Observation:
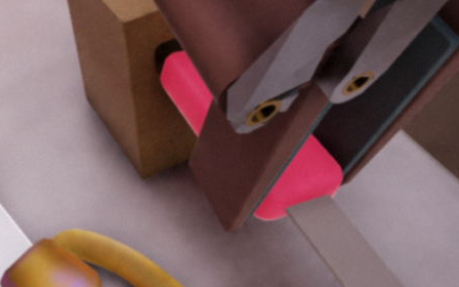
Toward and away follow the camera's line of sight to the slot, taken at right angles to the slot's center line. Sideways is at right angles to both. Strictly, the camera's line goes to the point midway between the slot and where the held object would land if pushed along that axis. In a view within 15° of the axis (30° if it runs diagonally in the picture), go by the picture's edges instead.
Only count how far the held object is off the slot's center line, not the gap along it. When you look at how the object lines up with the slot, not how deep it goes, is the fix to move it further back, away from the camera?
No
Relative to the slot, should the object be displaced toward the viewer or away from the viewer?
Toward the viewer
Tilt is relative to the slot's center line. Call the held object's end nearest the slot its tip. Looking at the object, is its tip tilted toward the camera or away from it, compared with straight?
toward
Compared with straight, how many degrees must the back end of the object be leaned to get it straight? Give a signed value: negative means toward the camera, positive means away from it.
-4°
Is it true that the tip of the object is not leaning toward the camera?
No
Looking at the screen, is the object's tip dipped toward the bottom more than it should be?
No
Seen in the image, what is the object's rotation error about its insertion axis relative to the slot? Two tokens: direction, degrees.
clockwise 15
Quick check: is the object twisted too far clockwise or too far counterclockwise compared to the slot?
clockwise
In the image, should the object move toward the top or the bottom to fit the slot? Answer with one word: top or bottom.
top
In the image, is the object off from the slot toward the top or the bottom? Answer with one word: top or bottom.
bottom
